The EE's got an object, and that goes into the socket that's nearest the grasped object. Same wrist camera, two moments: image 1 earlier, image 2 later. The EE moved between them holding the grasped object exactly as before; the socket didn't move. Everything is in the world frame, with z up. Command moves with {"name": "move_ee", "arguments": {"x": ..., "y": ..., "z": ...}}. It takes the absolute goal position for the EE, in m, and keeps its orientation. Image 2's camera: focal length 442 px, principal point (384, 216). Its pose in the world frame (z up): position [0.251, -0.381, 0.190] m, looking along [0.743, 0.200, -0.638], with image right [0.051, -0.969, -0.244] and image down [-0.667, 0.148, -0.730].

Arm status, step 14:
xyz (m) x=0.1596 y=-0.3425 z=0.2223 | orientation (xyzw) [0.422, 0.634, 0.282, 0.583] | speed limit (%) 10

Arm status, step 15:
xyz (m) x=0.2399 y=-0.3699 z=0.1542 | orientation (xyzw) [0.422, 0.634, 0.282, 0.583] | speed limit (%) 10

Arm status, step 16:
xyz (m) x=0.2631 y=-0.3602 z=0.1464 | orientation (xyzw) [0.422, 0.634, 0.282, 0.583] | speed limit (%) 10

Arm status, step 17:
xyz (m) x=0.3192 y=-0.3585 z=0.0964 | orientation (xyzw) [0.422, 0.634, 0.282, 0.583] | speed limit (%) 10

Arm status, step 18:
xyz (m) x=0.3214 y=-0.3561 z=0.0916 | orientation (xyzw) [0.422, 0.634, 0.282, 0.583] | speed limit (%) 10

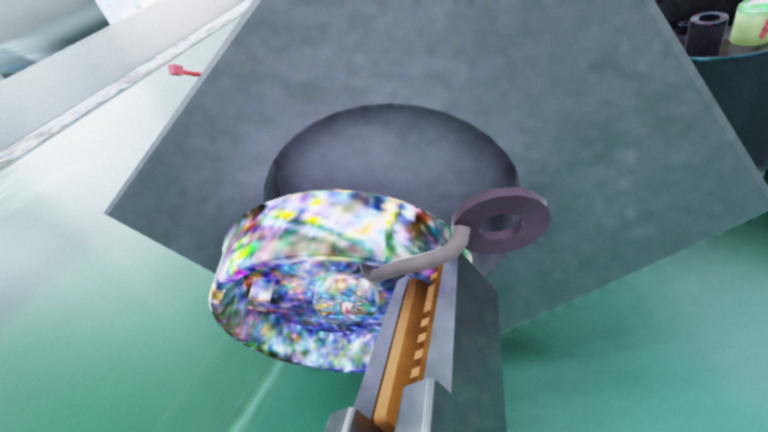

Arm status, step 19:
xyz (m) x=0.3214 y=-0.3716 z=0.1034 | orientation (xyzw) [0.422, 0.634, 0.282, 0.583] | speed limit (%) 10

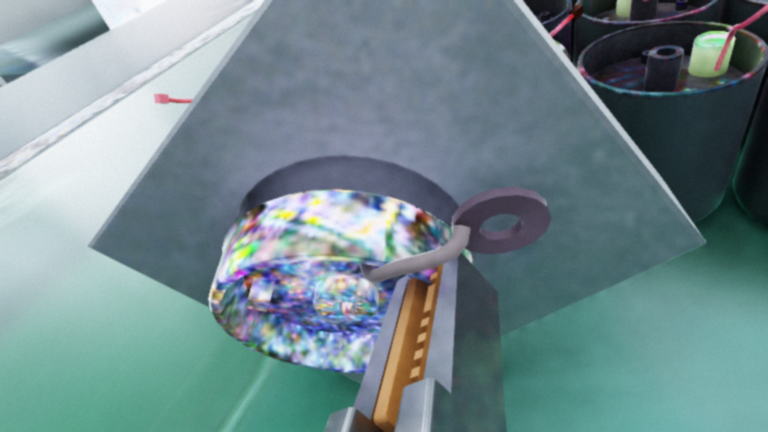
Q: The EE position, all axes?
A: x=0.3214 y=-0.3716 z=0.1034
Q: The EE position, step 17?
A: x=0.3192 y=-0.3585 z=0.0964
